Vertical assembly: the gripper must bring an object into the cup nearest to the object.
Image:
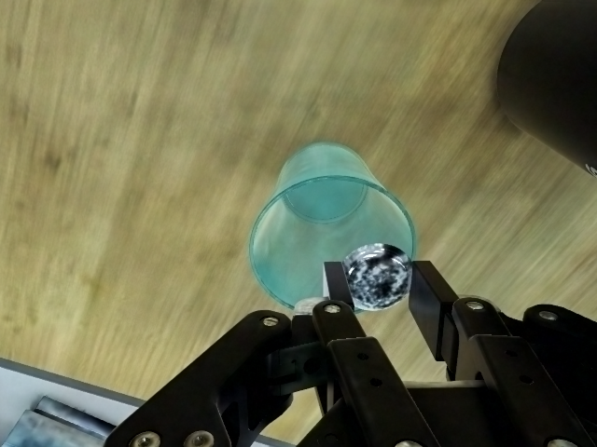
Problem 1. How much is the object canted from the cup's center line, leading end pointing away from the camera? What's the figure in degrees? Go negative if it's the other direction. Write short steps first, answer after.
Leading end at (375, 278)
10 mm back along its center line: (380, 292)
If it were straight, that would be at (379, 293)
The difference has a component of 1.4 px closer to the camera
At about 2.08 px/mm, that's 1.4 / 2.08 = 0.7 mm
Its tail end leans asin(0.7 / 10) = 4° that way, so its leading end points farther from the camera
Answer: +4
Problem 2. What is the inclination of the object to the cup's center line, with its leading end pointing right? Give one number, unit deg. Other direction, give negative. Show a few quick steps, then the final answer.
Leading end at (375, 278)
10 mm back along its center line: (380, 292)
If it were straight, that would be at (379, 293)
The difference has a component of 0.6 px right
At about 2.67 px/mm, that's 0.6 / 2.67 = 0.2 mm
Its tail end leans asin(0.2 / 10) = 1° that way, so its leading end points left
Answer: -1
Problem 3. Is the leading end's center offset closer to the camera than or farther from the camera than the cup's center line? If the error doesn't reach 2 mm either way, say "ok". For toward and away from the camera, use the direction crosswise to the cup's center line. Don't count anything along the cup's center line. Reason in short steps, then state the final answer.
Leading end at (375, 278), cup at (332, 253)
Gap along the axis ≈ 30.0 mm
Pushed straight in, it lands at (365, 239)
Its miss has a component of 8.4 px closer to the camera
Scale that way ≈ 1.81 px/mm
Offset = 8.4 / 1.81 = 4.6 mm
Answer: Closer
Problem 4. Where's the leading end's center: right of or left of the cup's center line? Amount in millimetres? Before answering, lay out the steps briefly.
Leading end at (375, 278), cup at (332, 253)
Gap along the axis ≈ 30.0 mm
Pushed straight in, it lands at (365, 239)
Its miss has a component of 35.0 px right
Scale that way ≈ 2.16 px/mm
Offset = 35.0 / 2.16 = 16.2 mm
Answer: Right, 16.2 mm
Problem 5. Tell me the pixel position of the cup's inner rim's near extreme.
(317, 181)
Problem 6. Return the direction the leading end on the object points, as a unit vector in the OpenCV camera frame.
[0.00, -0.42, 0.91]
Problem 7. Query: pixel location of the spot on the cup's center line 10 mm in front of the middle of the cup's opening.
(334, 265)
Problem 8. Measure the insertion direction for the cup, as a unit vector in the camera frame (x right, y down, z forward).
[0.00, -0.48, 0.88]
